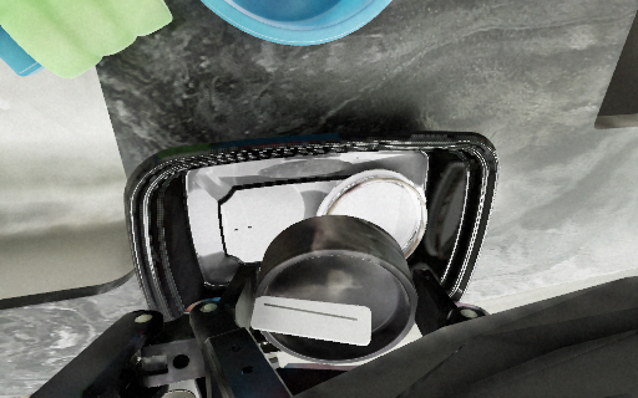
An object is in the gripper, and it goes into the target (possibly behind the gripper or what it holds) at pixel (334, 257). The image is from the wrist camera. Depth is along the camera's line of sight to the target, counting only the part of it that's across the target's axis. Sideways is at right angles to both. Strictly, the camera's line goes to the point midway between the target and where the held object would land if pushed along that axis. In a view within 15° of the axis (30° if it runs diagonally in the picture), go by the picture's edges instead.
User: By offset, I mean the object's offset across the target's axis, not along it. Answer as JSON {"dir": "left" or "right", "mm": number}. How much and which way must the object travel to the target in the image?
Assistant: {"dir": "right", "mm": 5}
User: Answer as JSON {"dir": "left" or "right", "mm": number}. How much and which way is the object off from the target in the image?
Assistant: {"dir": "left", "mm": 5}
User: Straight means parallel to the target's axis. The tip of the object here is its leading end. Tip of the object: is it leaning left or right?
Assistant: Right.
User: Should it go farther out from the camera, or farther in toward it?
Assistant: Farther out from the camera, 17 mm.
